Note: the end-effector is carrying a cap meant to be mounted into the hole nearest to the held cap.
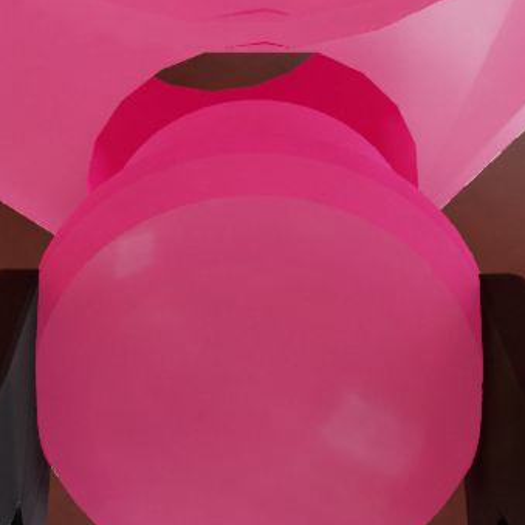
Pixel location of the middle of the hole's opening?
[252, 182]
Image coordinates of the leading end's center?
[257, 243]
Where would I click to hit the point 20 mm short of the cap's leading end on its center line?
[257, 398]
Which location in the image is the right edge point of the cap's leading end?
[413, 224]
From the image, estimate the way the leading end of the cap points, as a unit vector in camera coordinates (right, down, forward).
[0.05, -0.31, 0.95]
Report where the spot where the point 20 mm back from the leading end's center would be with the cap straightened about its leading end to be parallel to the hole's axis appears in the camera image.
[289, 444]
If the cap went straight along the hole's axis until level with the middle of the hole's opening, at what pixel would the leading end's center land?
[250, 202]
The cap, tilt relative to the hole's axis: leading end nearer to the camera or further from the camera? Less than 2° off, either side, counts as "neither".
further
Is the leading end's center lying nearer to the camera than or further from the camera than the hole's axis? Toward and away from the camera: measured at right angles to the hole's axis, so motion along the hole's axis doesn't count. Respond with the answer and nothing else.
further
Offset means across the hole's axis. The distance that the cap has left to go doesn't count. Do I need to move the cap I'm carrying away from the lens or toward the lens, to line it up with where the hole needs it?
I need to move it toward the lens.
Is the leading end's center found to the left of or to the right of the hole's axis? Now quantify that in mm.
left, 0.4 mm
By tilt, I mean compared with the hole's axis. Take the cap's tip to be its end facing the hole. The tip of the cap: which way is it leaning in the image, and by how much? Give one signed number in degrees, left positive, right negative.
-4°
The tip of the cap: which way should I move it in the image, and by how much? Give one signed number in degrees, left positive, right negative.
4°
